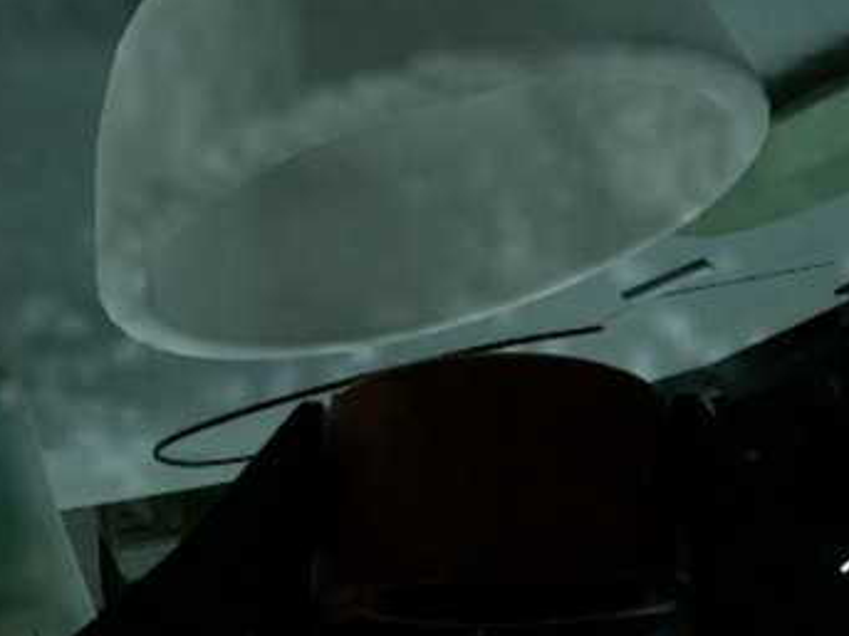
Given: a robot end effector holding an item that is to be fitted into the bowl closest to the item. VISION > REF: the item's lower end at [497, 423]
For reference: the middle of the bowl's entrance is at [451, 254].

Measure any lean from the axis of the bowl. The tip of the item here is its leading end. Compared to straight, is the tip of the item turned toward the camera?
No

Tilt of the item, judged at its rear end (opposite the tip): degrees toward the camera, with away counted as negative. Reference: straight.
18°

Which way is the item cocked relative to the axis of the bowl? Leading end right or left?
right

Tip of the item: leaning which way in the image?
Right

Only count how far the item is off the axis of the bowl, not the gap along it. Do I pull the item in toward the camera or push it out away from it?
Pull it in toward the camera, 4 mm.

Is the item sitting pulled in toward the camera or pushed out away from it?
Pushed out away from the camera, 4 mm.

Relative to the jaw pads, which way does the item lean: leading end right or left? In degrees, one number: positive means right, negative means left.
-1

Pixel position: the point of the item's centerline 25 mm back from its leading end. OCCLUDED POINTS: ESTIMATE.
[501, 599]

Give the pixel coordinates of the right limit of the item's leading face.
[668, 409]

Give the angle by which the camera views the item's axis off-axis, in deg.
69°

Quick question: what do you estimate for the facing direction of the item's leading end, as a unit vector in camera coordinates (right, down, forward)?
[-0.02, -0.81, 0.59]

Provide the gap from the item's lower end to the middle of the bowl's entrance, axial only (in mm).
24 mm

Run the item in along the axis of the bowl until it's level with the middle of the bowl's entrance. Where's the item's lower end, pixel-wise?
[448, 264]

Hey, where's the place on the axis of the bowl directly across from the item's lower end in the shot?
[502, 419]

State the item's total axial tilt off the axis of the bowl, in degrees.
23°
